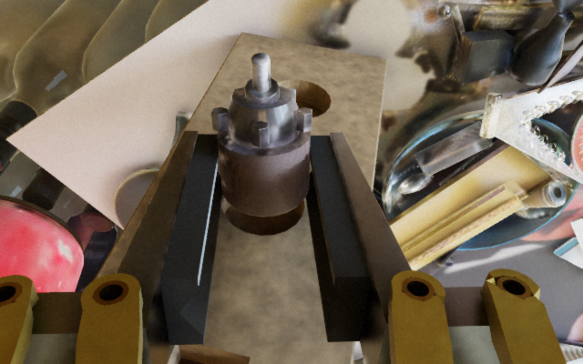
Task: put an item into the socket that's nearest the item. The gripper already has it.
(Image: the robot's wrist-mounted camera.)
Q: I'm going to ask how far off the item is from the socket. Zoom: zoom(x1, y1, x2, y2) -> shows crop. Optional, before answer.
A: zoom(70, 40, 390, 360)
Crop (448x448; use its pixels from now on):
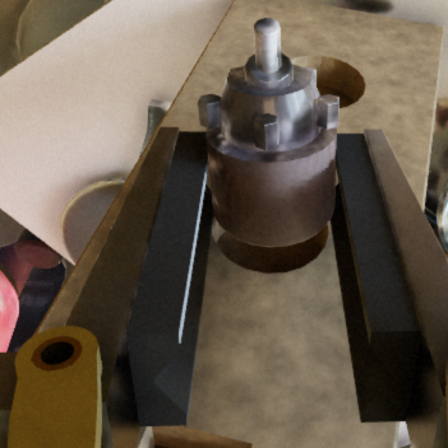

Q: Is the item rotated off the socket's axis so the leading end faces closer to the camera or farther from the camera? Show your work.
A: Leading end at (274, 213)
30 mm back along its center line: (270, 100)
If it were straight, that would be at (281, 116)
The difference has a component of 17.9 px farther from the camera
At about 2.94 px/mm, that's 17.9 / 2.94 = 6.1 mm
Its back end leans asin(6.1 / 30) = 12° that way, so its leading end points closer to the camera
=> Closer

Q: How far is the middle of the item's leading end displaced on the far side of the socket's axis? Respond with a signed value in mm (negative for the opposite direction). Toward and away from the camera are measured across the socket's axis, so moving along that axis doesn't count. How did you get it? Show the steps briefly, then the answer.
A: Leading end at (274, 213), socket at (270, 226)
Gap along the axis ≈ 8.3 mm
Pushed straight in, it lands at (272, 236)
Its miss has a component of 9.2 px closer to the camera
Scale that way ≈ 2.99 px/mm
Offset = 9.2 / 2.99 = 3.1 mm
=> -3.1

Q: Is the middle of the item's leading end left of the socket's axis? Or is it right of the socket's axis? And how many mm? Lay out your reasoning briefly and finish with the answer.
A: Leading end at (274, 213), socket at (270, 226)
Gap along the axis ≈ 8.3 mm
Pushed straight in, it lands at (272, 236)
Its miss has a component of 2.7 px right
Scale that way ≈ 3.97 px/mm
Offset = 2.7 / 3.97 = 0.7 mm
=> 0.7 mm right

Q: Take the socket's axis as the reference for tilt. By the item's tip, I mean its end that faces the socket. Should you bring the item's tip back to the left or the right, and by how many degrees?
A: The left, 5°

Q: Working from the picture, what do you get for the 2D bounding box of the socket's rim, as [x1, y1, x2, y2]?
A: [212, 186, 328, 272]

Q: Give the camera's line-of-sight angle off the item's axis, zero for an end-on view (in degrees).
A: 55

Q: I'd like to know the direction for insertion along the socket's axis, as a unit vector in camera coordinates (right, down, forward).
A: [-0.09, 0.69, 0.72]

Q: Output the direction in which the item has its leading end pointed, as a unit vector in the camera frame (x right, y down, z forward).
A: [0.00, 0.83, 0.56]

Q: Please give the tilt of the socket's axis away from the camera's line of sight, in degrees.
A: 41
